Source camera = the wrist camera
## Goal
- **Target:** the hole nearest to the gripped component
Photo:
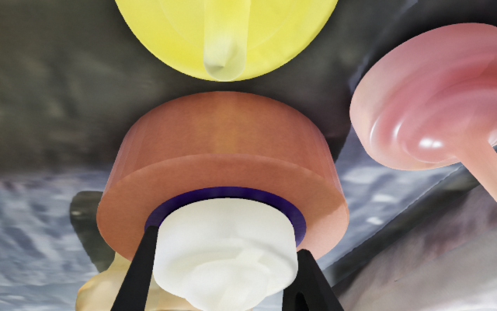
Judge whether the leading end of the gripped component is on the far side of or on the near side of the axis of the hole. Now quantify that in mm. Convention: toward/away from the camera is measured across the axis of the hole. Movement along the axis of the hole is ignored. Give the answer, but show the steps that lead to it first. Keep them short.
Leading end at (226, 236), hole at (226, 237)
Gap along the axis ≈ 1.0 mm
Pushed straight in, it lands at (226, 234)
Its miss has a component of 3.1 px to the near side
Scale that way ≈ 1.19 px/mm
Offset = 3.1 / 1.19 = 2.6 mm
Final answer: Near side, 2.6 mm
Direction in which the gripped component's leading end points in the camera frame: [-0.04, -0.73, 0.68]
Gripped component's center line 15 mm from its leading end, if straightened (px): (225, 274)
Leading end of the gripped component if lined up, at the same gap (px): (226, 239)
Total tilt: 0 degrees
